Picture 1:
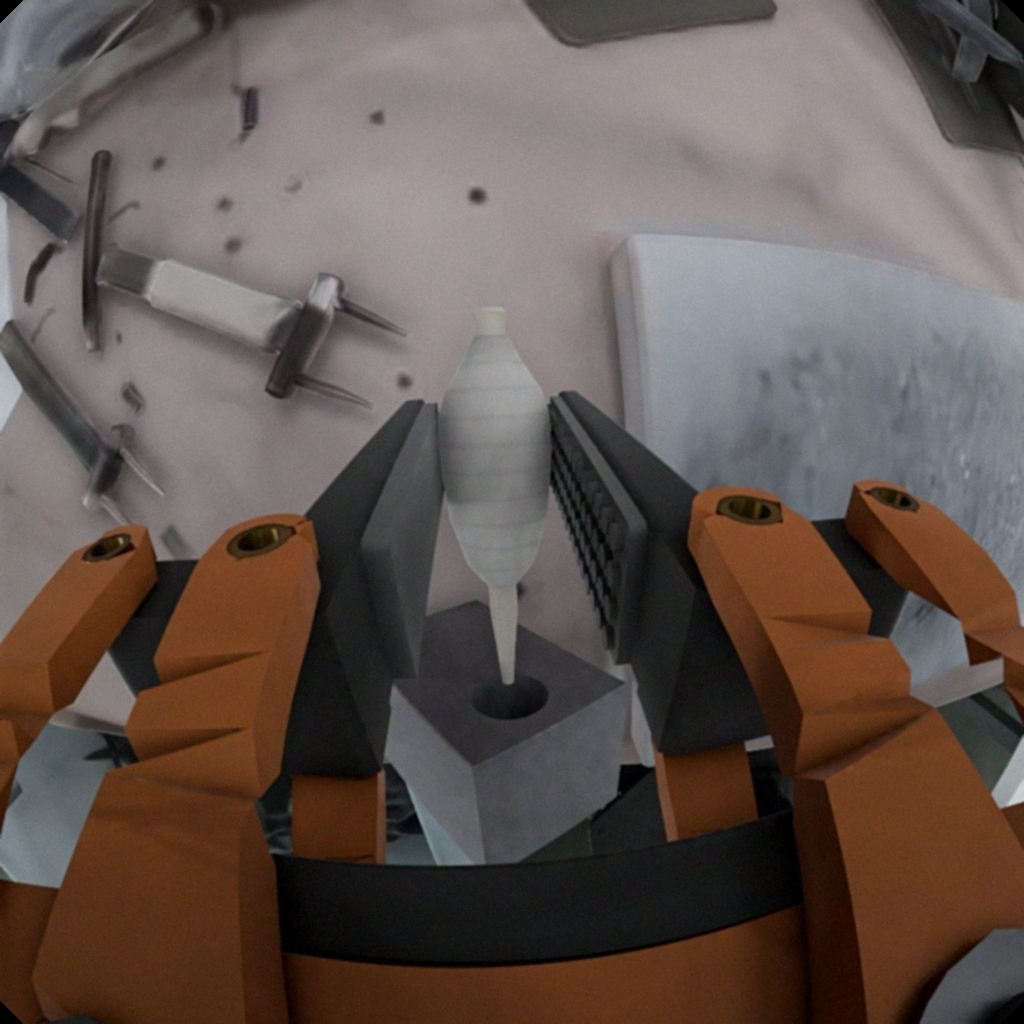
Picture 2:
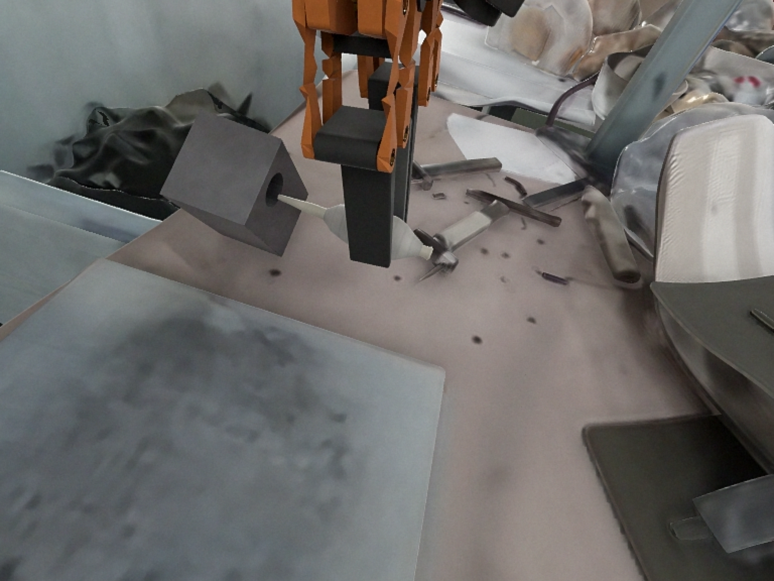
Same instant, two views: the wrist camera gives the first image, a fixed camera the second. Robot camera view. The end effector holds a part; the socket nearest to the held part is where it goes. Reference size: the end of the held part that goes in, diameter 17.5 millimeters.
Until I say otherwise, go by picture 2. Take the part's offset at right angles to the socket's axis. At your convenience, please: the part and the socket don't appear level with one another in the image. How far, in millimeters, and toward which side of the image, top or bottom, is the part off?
Toward the bottom, 2.2 mm

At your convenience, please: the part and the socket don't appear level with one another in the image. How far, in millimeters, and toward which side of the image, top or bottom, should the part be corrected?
Toward the top, 2.2 mm

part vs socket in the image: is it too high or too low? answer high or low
low

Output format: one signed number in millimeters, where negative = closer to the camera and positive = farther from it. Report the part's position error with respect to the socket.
2.0
